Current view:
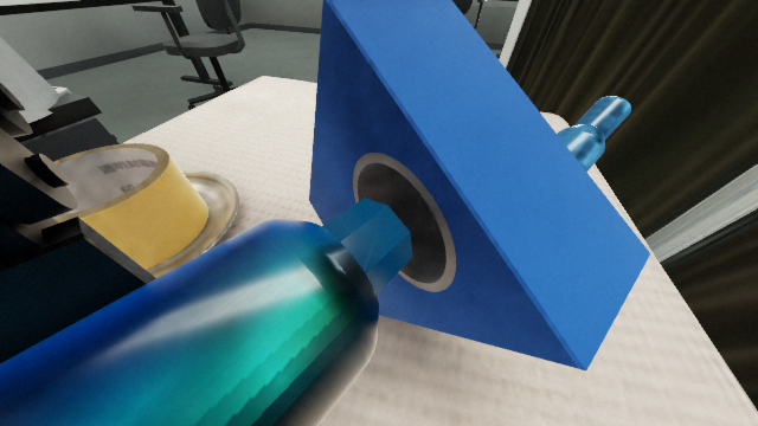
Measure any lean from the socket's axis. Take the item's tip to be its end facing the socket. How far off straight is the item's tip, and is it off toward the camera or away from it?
8°, away from the camera
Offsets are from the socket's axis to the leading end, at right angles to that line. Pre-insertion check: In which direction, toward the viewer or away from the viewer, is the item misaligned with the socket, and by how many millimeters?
Toward the viewer, 4.7 mm
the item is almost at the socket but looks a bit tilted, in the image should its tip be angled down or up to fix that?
its tip should be angled down.
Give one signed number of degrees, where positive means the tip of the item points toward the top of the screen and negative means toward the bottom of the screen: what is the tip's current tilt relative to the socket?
8
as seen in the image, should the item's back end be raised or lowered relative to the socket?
it should be raised.
